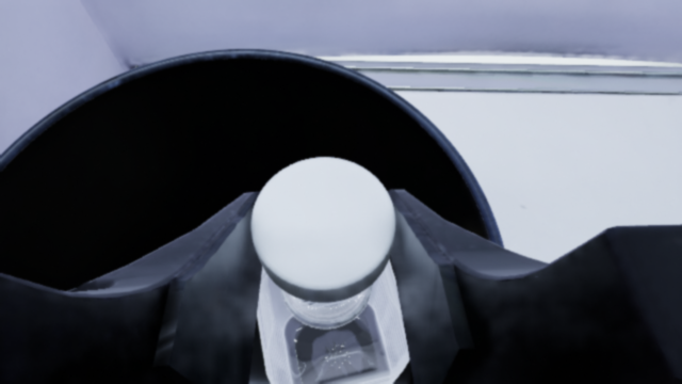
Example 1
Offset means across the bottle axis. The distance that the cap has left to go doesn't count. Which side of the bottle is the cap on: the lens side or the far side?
the lens side
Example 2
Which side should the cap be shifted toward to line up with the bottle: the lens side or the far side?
the far side
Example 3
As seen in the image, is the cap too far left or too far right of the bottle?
Too far right
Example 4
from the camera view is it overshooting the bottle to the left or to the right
to the right
